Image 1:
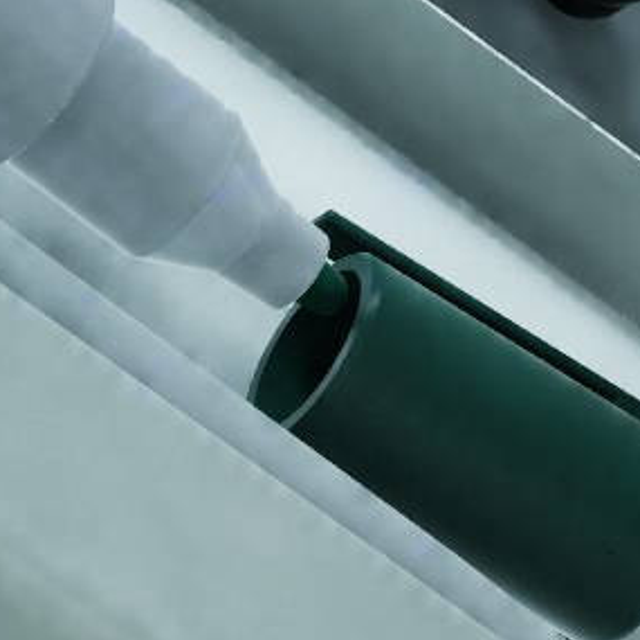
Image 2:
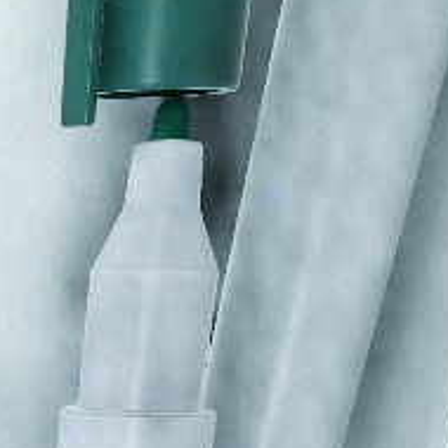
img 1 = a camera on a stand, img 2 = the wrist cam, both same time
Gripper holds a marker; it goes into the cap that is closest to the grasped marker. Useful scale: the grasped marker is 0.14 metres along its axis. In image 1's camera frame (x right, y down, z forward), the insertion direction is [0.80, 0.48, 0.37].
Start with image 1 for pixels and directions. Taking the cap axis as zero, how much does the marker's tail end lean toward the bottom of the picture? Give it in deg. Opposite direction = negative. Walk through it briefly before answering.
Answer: Leading end at [340, 303]
20 mm back along its center line: [143, 154]
If it were straight, that would be at [129, 174]
The difference has a component of 24.3 px toward the top of the picture
At about 13.19 px/mm, that's 24.3 / 13.19 = 1.8 mm
Its tail end leans asin(1.8 / 20) = 5° that way, so its leading end points toward the bottom of the picture
=> -5

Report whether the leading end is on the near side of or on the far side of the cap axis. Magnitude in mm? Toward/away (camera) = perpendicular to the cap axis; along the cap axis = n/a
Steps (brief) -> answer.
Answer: Image 1: leading end at [340, 303], cap at [307, 348]
Image 2: leading end at [174, 98], cap at [154, 93]
Let g be the gap along the axis, d the offset away from image 1's camera, and s the offset downward in image 1
s ≈ -4.2 mm
In image 1 it looks -0.4 mm out along the axis: 0.94 g + 0.34 d = -0.4
In image 2 it looks 2.1 mm across the axis (right is positive): -0.97 d + 0.25 s = 2.1
Solving: g = 0.7 mm, d = -3.2 mm
=> 3.2 mm to the near side
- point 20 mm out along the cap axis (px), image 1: [96, 219]
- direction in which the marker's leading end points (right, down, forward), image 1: [0.74, 0.55, 0.38]
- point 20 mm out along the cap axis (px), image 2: [134, 300]
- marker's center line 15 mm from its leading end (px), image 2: [155, 261]
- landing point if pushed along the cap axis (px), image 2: [174, 89]
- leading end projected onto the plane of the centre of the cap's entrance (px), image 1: [348, 308]
